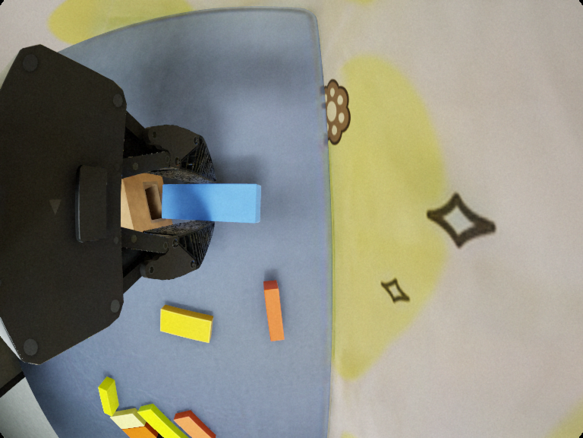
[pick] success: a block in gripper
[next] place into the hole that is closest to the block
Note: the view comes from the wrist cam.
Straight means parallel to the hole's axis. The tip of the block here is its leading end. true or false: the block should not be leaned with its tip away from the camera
false

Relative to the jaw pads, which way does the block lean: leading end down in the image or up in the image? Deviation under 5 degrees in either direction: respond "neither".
neither

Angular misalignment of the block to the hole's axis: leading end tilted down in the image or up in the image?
up

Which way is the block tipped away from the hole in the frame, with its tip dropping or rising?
rising

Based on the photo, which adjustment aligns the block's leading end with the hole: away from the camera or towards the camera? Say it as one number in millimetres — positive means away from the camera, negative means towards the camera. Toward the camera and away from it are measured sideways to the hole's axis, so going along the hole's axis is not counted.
-8.3

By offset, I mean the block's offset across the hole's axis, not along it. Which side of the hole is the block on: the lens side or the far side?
the far side

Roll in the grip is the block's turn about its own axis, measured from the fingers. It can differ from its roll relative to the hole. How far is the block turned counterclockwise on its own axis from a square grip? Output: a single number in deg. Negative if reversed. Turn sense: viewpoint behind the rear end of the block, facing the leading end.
-1

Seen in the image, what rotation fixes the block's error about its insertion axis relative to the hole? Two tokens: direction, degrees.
anticlockwise 5

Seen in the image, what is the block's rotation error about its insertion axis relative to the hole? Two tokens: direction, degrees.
clockwise 5
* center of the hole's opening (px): (154, 201)
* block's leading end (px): (166, 201)
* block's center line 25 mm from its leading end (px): (190, 201)
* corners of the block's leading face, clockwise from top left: (162, 184), (171, 185), (170, 217), (161, 218)
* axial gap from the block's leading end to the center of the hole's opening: 6.3 mm
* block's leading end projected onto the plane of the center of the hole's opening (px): (161, 203)
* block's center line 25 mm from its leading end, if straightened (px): (187, 193)
